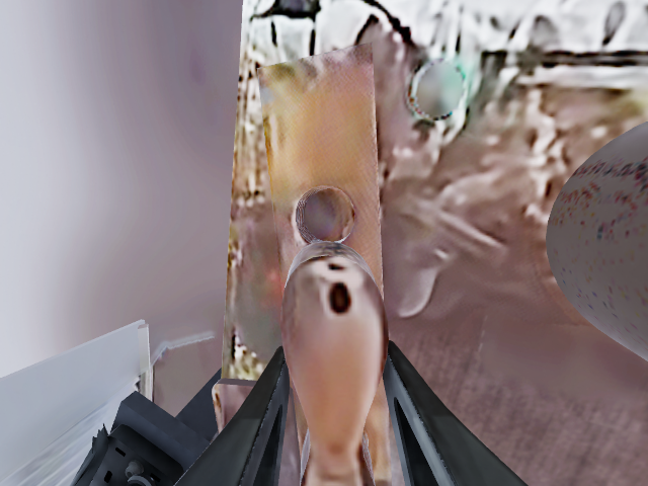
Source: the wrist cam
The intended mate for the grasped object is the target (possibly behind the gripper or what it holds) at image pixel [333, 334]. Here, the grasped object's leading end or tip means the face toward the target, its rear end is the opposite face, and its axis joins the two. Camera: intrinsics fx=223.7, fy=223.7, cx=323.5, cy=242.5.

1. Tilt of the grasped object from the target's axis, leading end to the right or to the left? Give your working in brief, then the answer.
Leading end at [330, 369]
10 mm back along its center line: [330, 385]
If it were straight, that would be at [326, 385]
The difference has a component of 3.9 px to the right
At about 2.4 px/mm, that's 3.9 / 2.4 = 1.6 mm
Its rear end leans asin(1.6 / 10) = 9° that way, so its leading end points to the left
=> Left
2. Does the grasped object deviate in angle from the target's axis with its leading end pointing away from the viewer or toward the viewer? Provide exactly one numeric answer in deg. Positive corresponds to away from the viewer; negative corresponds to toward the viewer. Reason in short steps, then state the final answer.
Leading end at [330, 369]
10 mm back along its center line: [330, 385]
If it were straight, that would be at [326, 385]
The difference has a component of 1.0 px toward the viewer
At about 2.02 px/mm, that's 1.0 / 2.02 = 0.5 mm
Its rear end leans asin(0.5 / 10) = 3° that way, so its leading end points away from the viewer
=> 3
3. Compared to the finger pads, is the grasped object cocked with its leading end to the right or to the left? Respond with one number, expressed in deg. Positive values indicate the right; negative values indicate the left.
0
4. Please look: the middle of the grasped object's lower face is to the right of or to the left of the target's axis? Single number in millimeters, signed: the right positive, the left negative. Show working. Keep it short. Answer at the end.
Leading end at [330, 369], target at [333, 334]
Gap along the axis ≈ 29.4 mm
Pushed straight on, it lands at [338, 334]
Its miss has a component of 5.0 px to the right
Scale that way ≈ 1.7 px/mm
Offset = 5.0 / 1.7 = 2.9 mm
=> 2.9
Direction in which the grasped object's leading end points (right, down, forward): [0.03, -0.15, 0.99]
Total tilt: 10 degrees
